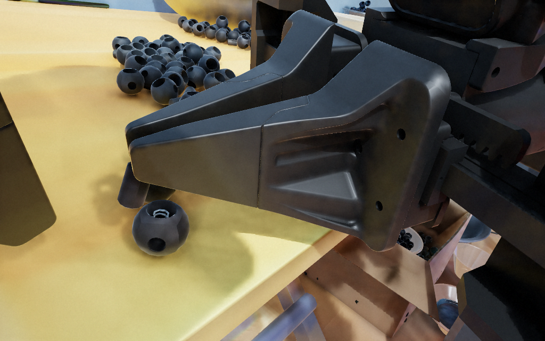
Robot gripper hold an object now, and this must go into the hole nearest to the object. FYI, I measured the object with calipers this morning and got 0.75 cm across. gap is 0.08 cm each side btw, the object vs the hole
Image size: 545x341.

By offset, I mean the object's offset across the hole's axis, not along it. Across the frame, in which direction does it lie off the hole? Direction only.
left
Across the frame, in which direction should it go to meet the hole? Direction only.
right
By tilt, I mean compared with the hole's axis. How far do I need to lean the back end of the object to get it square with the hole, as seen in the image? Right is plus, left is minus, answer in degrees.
-14°
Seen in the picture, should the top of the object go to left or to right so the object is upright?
left
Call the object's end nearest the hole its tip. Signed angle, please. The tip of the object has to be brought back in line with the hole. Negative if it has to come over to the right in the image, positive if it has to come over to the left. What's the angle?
-14°
